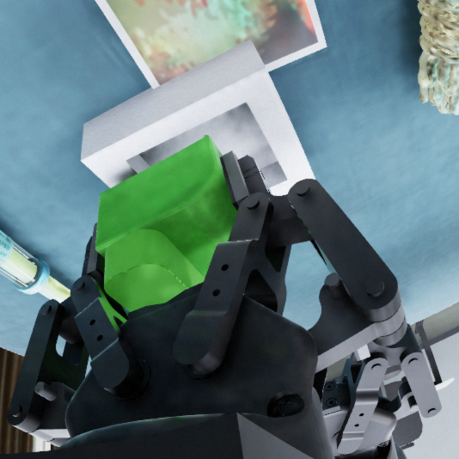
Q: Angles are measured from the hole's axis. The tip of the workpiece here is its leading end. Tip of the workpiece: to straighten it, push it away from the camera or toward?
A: Toward

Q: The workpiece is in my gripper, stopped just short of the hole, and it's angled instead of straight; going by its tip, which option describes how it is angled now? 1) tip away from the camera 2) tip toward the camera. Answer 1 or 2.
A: 1

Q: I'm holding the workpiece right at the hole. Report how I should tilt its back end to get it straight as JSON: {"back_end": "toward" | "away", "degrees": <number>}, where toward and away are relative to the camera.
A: {"back_end": "away", "degrees": 11}

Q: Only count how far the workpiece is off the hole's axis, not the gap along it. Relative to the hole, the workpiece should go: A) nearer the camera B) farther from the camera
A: A

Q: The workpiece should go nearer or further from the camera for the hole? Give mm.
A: Nearer, 7 mm.

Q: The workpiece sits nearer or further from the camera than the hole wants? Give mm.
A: Further, 7 mm.

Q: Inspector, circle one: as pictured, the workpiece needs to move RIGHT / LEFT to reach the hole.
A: Right

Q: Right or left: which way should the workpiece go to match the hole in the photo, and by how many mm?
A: Right, 18 mm
